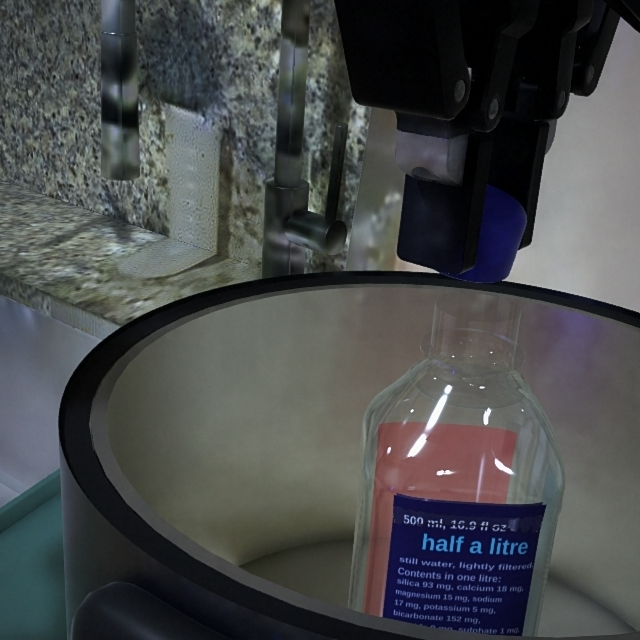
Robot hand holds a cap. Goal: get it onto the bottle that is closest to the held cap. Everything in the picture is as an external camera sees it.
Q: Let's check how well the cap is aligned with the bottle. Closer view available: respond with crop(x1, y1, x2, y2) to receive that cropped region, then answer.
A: crop(350, 200, 550, 400)
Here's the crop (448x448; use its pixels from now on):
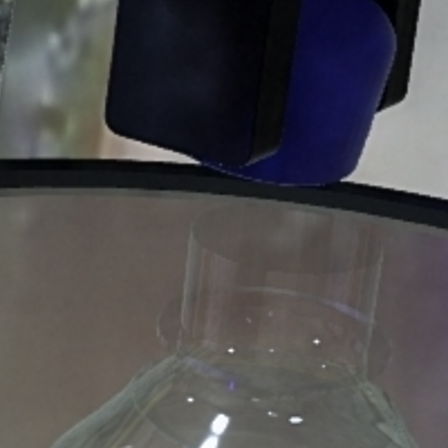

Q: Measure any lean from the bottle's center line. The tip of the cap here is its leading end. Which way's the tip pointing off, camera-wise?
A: Away from the camera.

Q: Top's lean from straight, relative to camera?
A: 5° toward the camera.

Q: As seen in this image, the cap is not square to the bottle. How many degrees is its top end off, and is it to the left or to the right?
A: 11 degrees, to the right

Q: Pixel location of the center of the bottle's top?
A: (286, 237)

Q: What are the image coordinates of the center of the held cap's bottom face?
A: (241, 128)

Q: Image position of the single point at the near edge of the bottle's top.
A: (283, 272)

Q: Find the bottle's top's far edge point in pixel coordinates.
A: (289, 204)

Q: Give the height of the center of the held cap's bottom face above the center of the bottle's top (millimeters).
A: 14.4

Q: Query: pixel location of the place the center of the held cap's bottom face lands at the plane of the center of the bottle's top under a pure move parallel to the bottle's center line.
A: (229, 231)
